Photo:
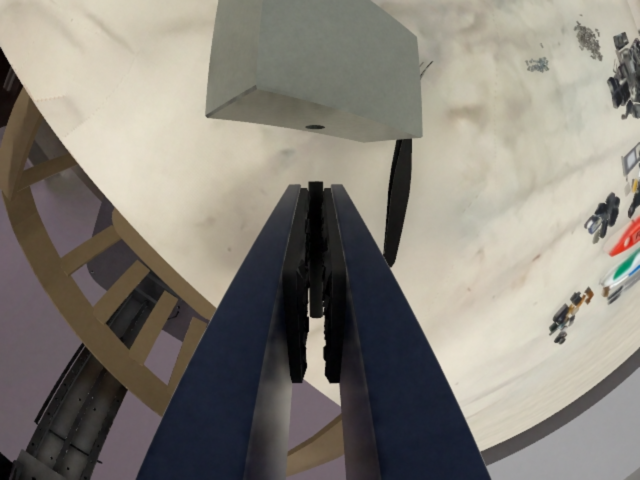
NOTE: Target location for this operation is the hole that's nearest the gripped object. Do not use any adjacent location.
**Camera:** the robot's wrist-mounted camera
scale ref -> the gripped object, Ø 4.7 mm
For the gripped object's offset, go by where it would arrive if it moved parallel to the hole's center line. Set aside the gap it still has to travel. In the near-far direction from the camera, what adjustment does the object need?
Move it nearer the camera.
